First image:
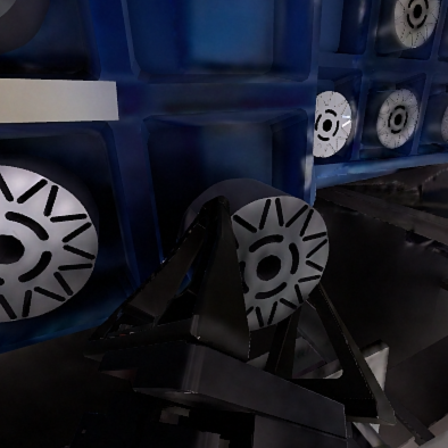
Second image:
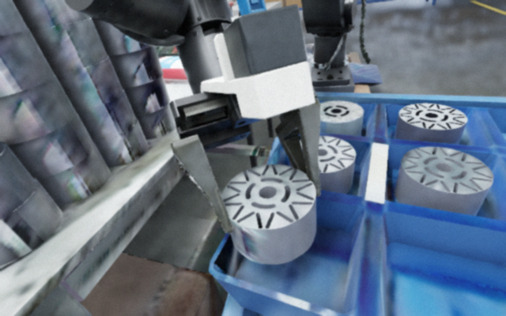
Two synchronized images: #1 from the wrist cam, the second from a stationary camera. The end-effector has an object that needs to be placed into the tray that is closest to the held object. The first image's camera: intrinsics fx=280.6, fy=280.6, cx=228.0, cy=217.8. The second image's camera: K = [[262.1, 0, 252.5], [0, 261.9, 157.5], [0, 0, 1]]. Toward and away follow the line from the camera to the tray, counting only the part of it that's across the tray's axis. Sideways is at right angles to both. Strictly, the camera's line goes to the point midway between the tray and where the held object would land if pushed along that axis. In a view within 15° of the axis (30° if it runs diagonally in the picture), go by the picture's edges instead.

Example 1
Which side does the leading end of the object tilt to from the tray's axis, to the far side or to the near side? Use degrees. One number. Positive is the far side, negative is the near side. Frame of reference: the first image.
-1

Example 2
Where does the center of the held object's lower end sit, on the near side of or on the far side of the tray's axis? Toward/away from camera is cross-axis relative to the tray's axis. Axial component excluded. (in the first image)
Far side

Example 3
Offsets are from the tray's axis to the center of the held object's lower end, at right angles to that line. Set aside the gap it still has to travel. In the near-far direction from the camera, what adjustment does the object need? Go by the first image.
Move it nearer the camera.

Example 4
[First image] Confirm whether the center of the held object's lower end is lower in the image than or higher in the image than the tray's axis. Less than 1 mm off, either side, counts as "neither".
Lower

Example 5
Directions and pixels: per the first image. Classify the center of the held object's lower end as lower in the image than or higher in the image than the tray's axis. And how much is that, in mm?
15.5 mm lower

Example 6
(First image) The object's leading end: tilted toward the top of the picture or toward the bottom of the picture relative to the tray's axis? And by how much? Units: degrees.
1° up
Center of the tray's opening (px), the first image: [236, 205]
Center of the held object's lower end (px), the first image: [235, 236]
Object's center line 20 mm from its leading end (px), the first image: [250, 250]
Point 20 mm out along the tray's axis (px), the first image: [251, 215]
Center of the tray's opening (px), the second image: [293, 236]
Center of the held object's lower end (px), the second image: [272, 226]
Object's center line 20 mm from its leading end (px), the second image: [270, 210]
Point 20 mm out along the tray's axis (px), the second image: [292, 220]
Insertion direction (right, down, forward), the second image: [0.13, 0.81, 0.57]
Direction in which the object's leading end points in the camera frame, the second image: [0.14, 0.81, 0.56]
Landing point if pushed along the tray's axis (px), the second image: [273, 228]
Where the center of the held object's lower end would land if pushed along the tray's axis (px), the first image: [233, 235]
